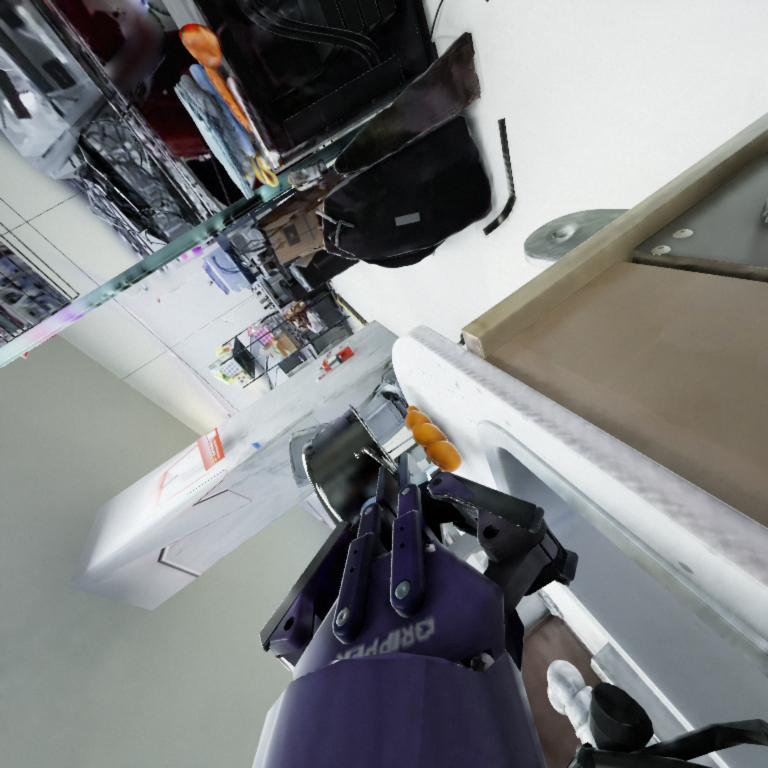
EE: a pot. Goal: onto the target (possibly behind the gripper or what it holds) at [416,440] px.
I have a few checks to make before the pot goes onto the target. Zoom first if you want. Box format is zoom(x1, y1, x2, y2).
zoom(300, 380, 510, 590)
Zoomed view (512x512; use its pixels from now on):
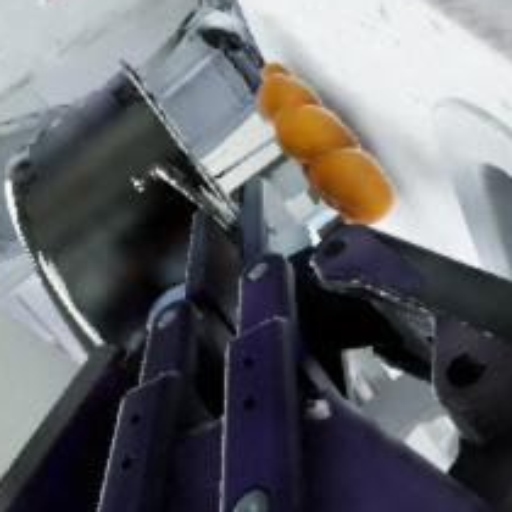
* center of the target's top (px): [283, 147]
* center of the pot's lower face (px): [223, 198]
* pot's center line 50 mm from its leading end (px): [114, 280]
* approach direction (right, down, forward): [0.81, -0.58, 0.09]
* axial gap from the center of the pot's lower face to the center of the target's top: 30 mm
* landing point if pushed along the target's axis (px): [286, 150]
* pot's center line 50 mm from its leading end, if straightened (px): [114, 279]
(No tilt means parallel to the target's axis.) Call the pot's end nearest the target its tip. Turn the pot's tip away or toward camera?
toward
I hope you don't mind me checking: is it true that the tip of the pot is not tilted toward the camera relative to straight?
Yes
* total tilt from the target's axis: 3°
